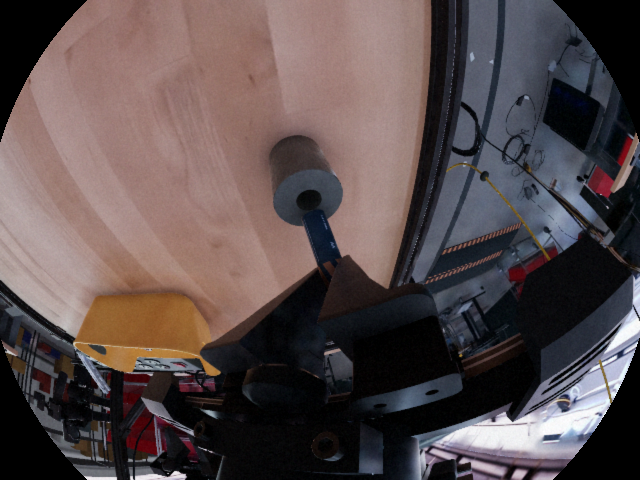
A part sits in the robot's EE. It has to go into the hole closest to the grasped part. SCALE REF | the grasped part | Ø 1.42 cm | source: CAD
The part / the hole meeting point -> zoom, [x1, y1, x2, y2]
[220, 170, 370, 320]
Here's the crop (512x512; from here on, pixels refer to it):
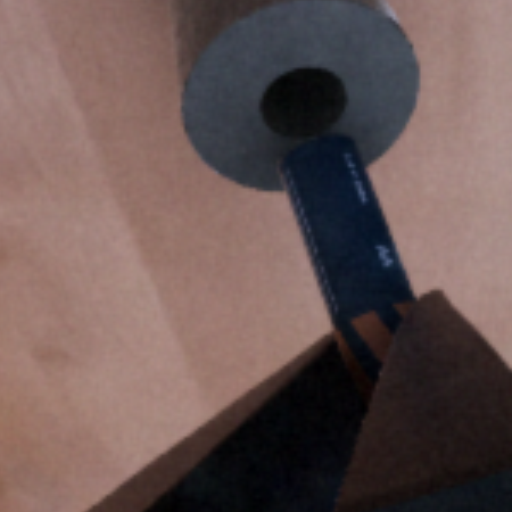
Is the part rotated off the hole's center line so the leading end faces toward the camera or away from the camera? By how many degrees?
Toward, 25°
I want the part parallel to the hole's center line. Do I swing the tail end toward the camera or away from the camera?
Toward
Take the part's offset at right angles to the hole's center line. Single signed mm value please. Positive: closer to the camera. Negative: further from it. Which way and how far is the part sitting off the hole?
-8.0
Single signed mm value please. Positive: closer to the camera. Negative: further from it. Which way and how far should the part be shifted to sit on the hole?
8.0
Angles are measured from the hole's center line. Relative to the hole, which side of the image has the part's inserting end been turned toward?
Left
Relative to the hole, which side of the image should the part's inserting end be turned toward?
Right
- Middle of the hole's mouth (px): (304, 103)
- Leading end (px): (316, 153)
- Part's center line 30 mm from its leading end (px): (375, 316)
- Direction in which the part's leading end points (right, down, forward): [-0.33, -0.90, 0.28]
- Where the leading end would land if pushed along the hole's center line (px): (311, 138)
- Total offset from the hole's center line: 8.0 mm
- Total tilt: 25°
